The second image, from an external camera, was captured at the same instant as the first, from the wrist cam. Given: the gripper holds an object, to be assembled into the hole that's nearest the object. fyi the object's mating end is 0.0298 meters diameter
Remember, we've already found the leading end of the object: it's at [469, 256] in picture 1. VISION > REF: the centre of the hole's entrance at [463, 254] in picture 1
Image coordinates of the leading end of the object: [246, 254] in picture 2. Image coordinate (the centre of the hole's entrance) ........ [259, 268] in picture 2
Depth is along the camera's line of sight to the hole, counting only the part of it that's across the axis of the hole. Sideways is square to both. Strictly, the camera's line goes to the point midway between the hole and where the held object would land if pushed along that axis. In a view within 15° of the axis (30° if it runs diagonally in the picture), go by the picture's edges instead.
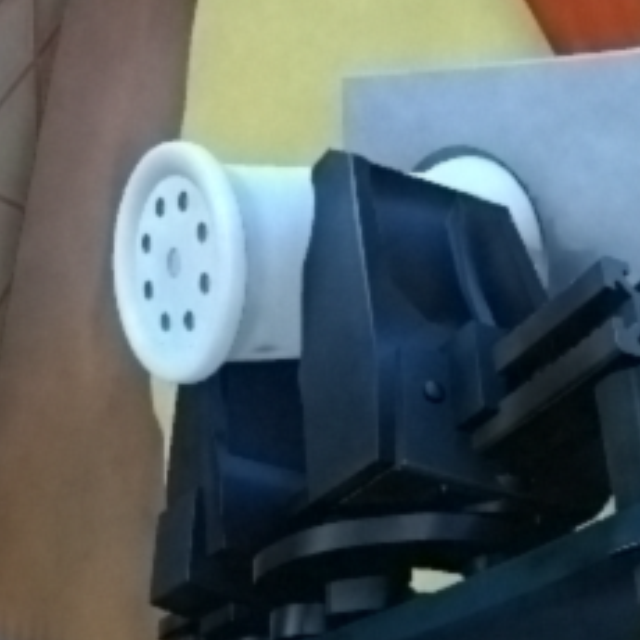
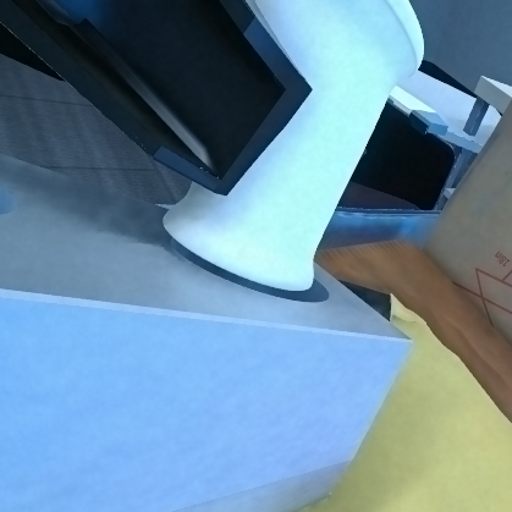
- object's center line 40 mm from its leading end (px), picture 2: [325, 53]
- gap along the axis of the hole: 2.4 mm
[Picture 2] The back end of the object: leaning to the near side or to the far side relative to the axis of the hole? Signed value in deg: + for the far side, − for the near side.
-3
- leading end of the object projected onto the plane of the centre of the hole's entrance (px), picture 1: [480, 254]
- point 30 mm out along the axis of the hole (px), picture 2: [303, 130]
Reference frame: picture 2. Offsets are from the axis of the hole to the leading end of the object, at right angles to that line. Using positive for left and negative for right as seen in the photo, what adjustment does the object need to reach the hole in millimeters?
-3.3 mm
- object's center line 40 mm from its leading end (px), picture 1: [231, 263]
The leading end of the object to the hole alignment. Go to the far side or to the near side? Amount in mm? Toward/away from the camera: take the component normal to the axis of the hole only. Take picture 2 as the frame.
far side, 1.7 mm
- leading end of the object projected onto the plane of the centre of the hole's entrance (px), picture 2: [243, 264]
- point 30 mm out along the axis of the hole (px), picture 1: [302, 279]
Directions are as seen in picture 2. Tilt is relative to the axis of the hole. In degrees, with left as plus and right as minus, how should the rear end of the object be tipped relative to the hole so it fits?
+4°
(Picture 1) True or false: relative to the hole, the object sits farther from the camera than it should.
False
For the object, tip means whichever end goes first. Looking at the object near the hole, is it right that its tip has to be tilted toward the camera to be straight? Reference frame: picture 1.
No
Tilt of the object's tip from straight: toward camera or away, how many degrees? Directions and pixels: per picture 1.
Toward, 2°
